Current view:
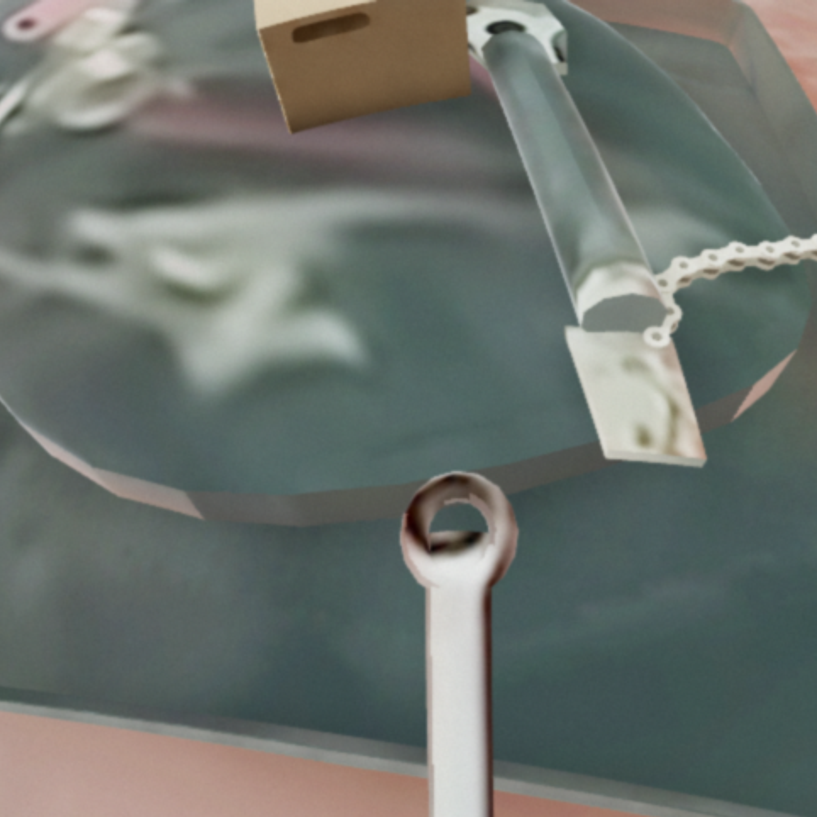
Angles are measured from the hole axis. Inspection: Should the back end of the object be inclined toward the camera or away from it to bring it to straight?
The back end should be inclined 11.1° toward the camera.
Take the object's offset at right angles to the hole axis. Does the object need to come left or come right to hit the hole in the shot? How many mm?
Left, 5 mm
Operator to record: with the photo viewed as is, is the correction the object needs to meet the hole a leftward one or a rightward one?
Leftward
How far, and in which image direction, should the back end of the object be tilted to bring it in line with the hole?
13.4° to the right
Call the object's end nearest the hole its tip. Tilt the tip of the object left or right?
Left
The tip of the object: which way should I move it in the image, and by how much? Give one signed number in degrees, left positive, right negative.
13.4°
